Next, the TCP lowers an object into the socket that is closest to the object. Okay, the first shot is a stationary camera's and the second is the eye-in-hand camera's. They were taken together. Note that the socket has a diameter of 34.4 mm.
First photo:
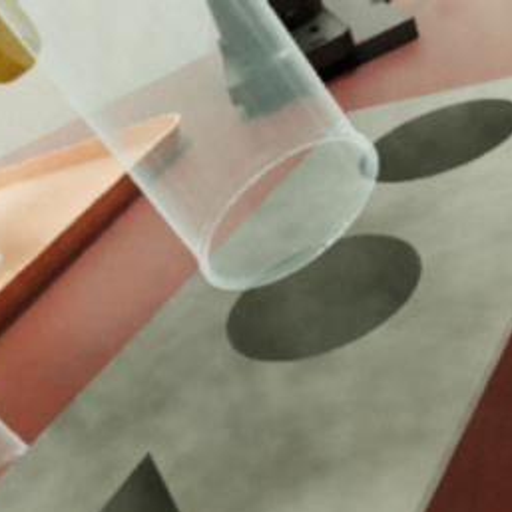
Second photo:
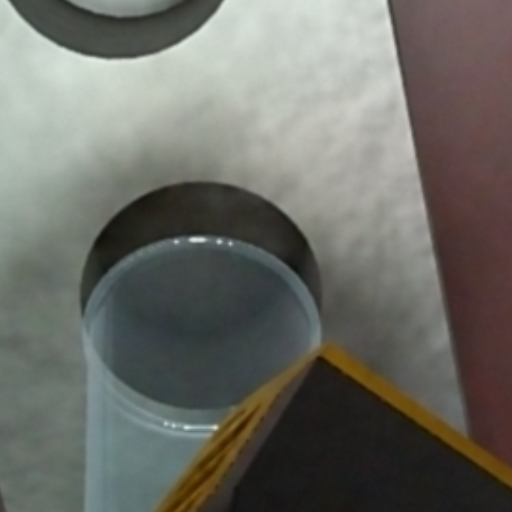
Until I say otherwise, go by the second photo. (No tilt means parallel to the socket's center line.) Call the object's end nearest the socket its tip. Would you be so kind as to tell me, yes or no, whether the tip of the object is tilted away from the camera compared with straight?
No
